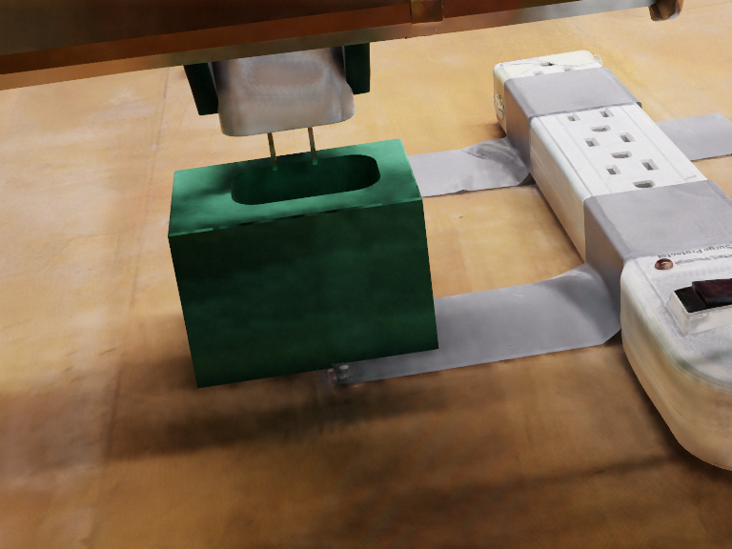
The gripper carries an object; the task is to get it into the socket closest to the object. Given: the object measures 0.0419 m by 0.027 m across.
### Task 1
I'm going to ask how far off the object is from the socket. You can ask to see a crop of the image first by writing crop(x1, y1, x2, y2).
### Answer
crop(150, 0, 460, 310)
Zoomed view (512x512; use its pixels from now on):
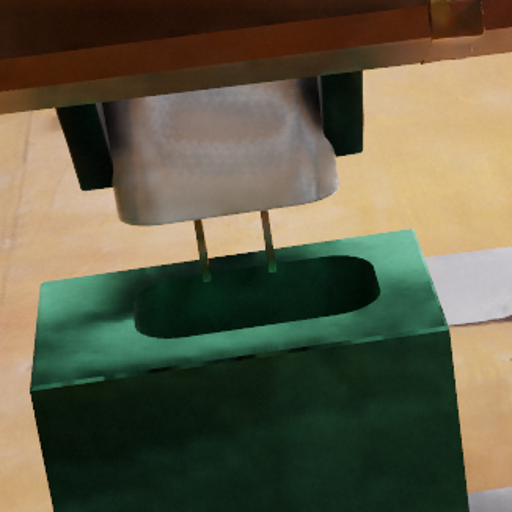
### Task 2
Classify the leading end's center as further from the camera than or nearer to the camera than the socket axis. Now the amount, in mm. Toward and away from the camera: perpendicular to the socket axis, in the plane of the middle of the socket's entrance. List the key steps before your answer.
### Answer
Leading end at (239, 274), socket at (255, 295)
Gap along the axis ≈ 1.0 mm
Pushed straight in, it lands at (240, 279)
Its miss has a component of 18.4 px further from the camera
Scale that way ≈ 1.87 px/mm
Offset = 18.4 / 1.87 = 9.8 mm
Answer: 9.8 mm further
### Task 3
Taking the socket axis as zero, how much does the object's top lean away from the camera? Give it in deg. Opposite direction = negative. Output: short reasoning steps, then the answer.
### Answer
Leading end at (239, 274)
30 mm back along its center line: (217, 123)
If it were straight, that would be at (217, 124)
The difference has a component of 0.9 px further from the camera
At about 1.55 px/mm, that's 0.9 / 1.55 = 0.6 mm
Its top leans asin(0.6 / 30) = 1° that way, so its leading end points nearer to the camera
Answer: 1
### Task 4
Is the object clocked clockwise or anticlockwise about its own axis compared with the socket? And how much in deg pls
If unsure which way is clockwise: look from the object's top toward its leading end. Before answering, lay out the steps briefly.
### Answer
Across its leading end, its midline runs from (203, 279) to (276, 269)
Matched to the socket, that would run from (203, 279) to (276, 269)
So it's rolled about 0°
Answer: 0°
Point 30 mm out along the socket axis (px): (233, 143)
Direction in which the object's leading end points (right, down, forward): [0.12, 0.90, 0.41]
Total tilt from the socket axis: 1°
